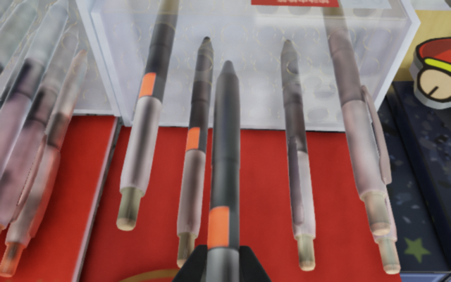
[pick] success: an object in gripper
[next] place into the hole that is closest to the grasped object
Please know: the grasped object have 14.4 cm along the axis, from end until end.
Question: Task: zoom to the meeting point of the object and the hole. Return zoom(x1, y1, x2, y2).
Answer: zoom(150, 0, 290, 140)
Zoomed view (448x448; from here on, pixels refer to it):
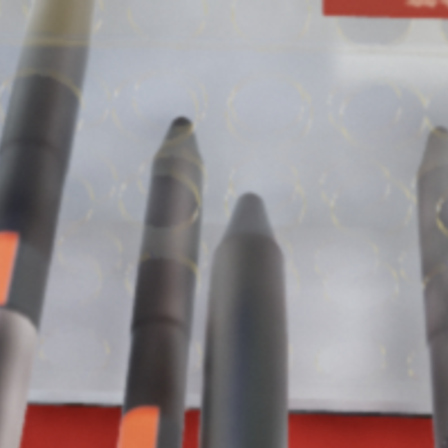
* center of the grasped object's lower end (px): (249, 198)
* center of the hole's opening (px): (269, 116)
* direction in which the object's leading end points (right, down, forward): [0.02, -0.78, 0.62]

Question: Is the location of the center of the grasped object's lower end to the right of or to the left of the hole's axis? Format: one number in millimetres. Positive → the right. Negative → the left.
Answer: -2.6

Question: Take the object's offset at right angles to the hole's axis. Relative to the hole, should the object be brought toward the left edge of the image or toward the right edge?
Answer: It should be brought toward the right edge.
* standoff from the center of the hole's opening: 16.8 mm
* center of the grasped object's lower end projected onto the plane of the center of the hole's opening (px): (252, 129)

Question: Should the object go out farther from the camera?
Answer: No

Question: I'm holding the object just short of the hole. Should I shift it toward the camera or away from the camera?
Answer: I should shift it toward the camera.
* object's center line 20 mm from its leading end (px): (247, 296)
